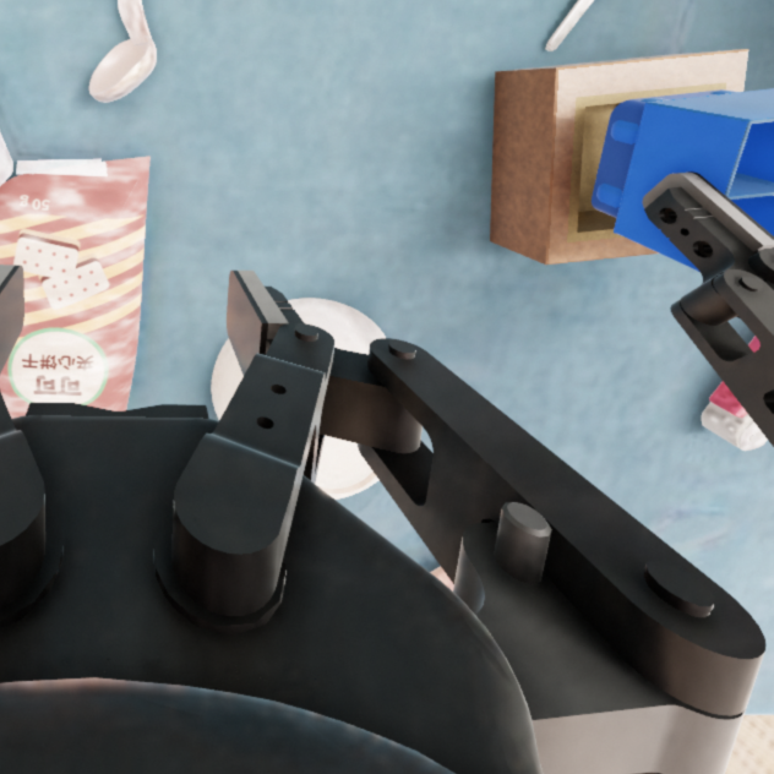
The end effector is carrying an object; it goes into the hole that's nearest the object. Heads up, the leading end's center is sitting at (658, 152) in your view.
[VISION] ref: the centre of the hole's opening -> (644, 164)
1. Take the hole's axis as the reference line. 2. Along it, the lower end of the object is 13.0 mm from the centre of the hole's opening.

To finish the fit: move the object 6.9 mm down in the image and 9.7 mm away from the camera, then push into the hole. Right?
No. Tilt the object's tail end 9.3° up in the image, pivoting on its leading end. Then make that move, and guide it straight in.

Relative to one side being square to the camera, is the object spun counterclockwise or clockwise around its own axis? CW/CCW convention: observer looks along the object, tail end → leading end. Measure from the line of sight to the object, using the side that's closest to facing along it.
counterclockwise

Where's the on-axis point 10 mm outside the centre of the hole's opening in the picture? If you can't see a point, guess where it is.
(666, 167)

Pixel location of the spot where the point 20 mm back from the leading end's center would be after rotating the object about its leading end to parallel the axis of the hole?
(707, 158)

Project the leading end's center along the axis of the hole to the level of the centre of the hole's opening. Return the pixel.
(631, 149)

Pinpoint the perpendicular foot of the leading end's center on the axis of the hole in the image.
(672, 168)
